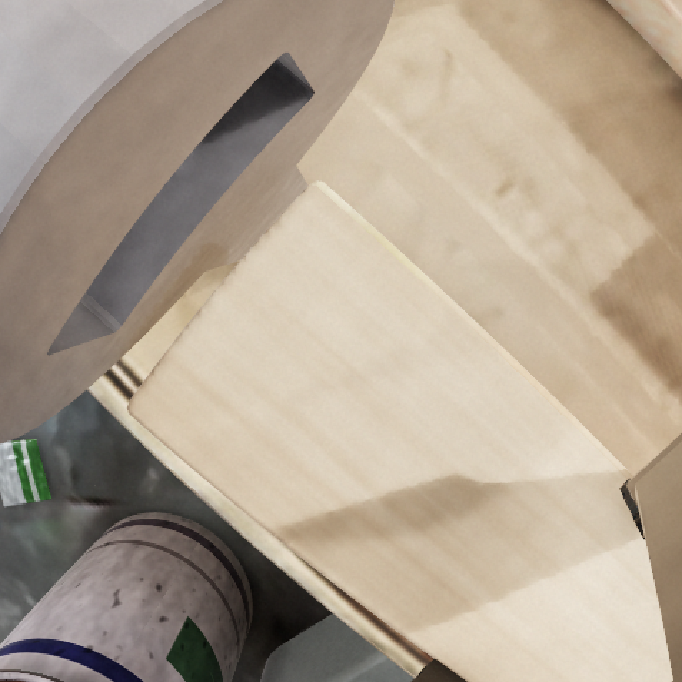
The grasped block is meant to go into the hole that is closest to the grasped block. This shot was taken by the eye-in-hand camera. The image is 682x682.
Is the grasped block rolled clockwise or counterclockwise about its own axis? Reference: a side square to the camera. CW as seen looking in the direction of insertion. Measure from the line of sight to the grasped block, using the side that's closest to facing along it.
counterclockwise

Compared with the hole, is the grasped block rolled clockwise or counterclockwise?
clockwise

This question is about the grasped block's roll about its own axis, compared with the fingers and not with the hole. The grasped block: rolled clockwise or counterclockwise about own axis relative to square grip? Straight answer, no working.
clockwise

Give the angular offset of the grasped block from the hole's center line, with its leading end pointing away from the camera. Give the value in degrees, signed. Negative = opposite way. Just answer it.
1

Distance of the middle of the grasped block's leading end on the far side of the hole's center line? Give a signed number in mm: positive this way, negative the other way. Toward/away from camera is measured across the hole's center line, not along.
22

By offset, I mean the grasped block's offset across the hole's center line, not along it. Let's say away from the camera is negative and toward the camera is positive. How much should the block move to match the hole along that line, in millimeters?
+22 mm

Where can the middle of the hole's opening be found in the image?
(182, 208)

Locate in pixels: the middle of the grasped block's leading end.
(226, 293)

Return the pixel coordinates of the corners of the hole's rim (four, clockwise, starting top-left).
(286, 49), (315, 93), (117, 331), (43, 357)

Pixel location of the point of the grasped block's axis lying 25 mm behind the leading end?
(334, 388)

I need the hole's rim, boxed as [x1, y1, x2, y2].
[43, 49, 315, 357]

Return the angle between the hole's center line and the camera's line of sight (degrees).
73

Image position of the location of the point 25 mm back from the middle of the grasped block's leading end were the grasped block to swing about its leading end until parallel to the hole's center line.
(334, 388)

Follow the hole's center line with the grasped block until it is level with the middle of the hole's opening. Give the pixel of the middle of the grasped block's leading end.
(186, 258)
